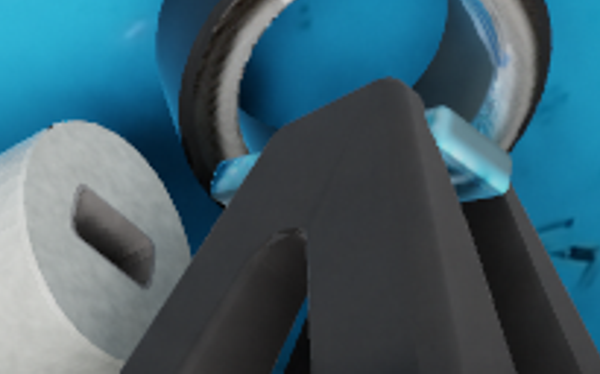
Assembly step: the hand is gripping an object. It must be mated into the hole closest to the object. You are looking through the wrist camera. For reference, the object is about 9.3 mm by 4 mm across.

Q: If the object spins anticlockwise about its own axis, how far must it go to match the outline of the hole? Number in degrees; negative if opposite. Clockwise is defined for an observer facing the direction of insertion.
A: -3

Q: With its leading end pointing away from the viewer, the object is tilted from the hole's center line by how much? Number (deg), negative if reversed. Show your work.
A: If it were straight, the object would be seen about 61° from end-on
It's seen about 40° from end-on
Its rear end leans 61 - 40 = 21° toward the viewer, so its leading end points away from the viewer
Answer: +21

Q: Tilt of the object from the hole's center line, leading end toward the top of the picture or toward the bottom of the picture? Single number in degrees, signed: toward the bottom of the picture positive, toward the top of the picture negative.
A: -9

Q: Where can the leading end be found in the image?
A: x=245, y=200

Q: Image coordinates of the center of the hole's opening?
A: x=114, y=236

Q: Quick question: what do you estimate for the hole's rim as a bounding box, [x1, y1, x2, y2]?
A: [71, 183, 153, 290]

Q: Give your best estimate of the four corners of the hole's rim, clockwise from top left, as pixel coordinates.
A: x=81, y=183, x=153, y=242, x=147, y=290, x=71, y=230

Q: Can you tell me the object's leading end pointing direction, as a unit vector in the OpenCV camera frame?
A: [-0.66, 0.30, 0.68]

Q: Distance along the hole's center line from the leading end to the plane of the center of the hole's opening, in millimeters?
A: 15.5 mm

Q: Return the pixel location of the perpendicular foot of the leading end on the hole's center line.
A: x=235, y=175

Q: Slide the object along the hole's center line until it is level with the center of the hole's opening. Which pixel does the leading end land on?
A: x=122, y=260

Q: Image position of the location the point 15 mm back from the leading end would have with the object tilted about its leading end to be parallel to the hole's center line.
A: x=375, y=135
